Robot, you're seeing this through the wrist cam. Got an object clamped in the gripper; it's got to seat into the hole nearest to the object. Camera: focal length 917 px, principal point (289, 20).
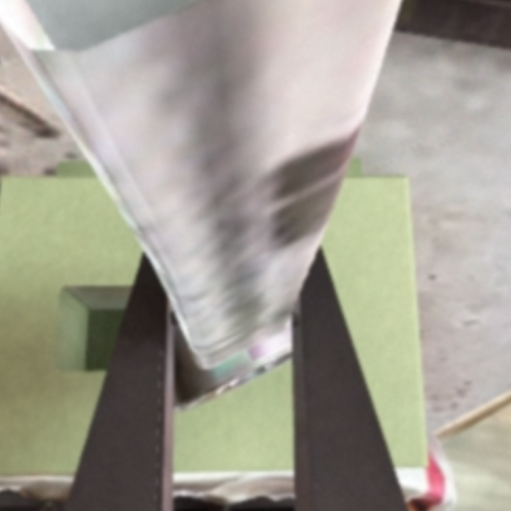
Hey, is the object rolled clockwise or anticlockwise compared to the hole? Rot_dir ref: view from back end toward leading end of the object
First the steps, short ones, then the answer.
Across its leading end, its midline runs from (199, 368) to (277, 329)
Matched to the hole, that would run from (196, 349) to (281, 348)
So it's rolled about 25° anticlockwise
Final answer: anticlockwise
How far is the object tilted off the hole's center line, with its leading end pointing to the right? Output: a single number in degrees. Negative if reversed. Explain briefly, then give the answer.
Leading end at (239, 348)
50 mm back along its center line: (226, 280)
If it were straight, that would be at (250, 294)
The difference has a component of 24.1 px to the left
At about 15.19 px/mm, that's 24.1 / 15.19 = 1.6 mm
Its back end leans asin(1.6 / 50) = 2° that way, so its leading end points to the right
Final answer: 2
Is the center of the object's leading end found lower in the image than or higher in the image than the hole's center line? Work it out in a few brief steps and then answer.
Leading end at (239, 348), hole at (136, 327)
Gap along the axis ≈ 19.9 mm
Pushed straight in, it lands at (237, 359)
Its miss has a component of 31.7 px toward the bottom of the picture
Scale that way ≈ 7.79 px/mm
Offset = 31.7 / 7.79 = 4.1 mm
Final answer: lower
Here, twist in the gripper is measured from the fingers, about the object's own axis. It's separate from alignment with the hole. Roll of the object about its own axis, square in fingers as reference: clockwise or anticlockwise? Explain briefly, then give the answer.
Across its leading end, its midline runs from (199, 368) to (277, 329)
Square in the fingers, that would run from (196, 349) to (281, 347)
So it's rolled about 24° anticlockwise
Final answer: anticlockwise
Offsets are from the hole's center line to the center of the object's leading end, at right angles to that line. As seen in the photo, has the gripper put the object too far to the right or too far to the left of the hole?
It has put it too far to the right.
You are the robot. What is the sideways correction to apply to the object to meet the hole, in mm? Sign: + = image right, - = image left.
-13.7 mm
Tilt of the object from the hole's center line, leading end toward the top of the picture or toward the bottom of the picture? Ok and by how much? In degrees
1° down
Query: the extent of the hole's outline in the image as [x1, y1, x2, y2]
[53, 284, 216, 371]
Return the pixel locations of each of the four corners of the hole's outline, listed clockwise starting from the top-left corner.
(60, 286), (216, 284), (215, 369), (53, 371)
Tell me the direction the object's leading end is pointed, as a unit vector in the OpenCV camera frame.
[-0.03, 0.42, 0.91]
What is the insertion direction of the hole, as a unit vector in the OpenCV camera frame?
[-0.06, 0.40, 0.91]
